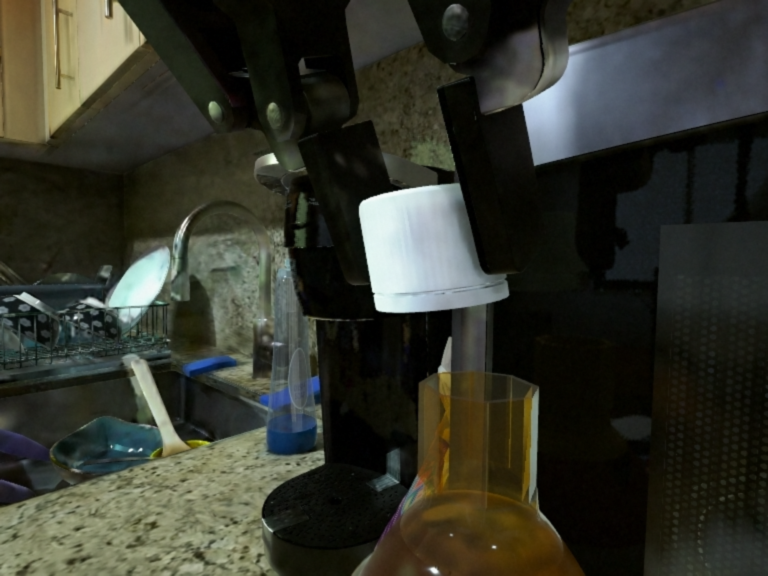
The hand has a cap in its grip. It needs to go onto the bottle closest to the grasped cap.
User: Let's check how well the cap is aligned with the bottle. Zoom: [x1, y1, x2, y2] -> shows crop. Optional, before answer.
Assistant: [280, 170, 580, 470]
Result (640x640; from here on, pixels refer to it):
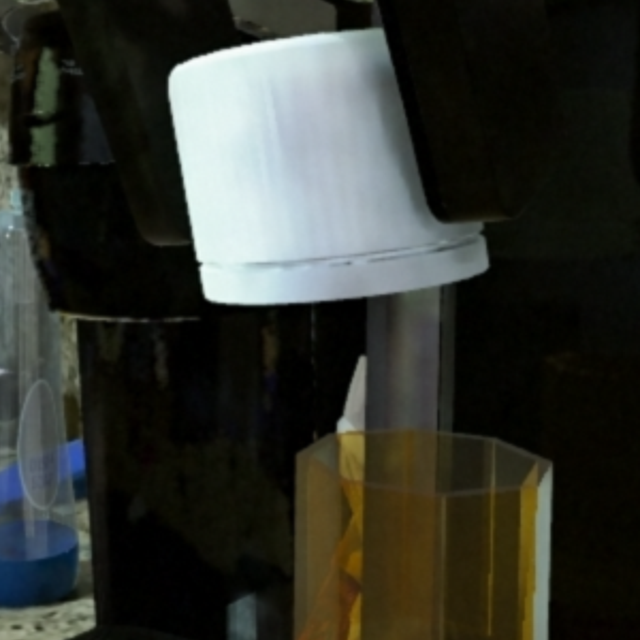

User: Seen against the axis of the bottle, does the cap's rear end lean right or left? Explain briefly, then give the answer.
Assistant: Leading end at (344, 280)
20 mm back along its center line: (324, 96)
If it were straight, that would be at (347, 96)
The difference has a component of 22.5 px left
At about 9.33 px/mm, that's 22.5 / 9.33 = 2.4 mm
Its rear end leans asin(2.4 / 20) = 7° that way, so its leading end points right
Final answer: Left

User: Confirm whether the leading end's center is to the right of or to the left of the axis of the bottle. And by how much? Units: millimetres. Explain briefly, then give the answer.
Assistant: Leading end at (344, 280), bottle at (422, 457)
Gap along the axis ≈ 17.7 mm
Pushed straight on, it lands at (342, 440)
Its miss has a component of 81.0 px left
Scale that way ≈ 9.52 px/mm
Offset = 81.0 / 9.52 = 8.5 mm
Final answer: Left, 8.5 mm

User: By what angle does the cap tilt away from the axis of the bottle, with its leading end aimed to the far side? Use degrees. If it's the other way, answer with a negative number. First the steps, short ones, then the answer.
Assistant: If it were straight, the cap would be seen about 85° from end-on
It's seen about 82° from end-on
Its rear end leans 85 - 82 = 3° to the near side, so its leading end points to the far side
Final answer: +3

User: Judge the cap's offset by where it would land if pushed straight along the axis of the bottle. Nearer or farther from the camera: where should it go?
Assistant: nearer

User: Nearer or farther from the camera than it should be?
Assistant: farther

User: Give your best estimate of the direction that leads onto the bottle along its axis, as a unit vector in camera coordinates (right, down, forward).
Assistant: [-0.01, 1.00, 0.05]

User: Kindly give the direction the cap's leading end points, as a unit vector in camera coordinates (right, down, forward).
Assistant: [0.12, 0.99, 0.09]
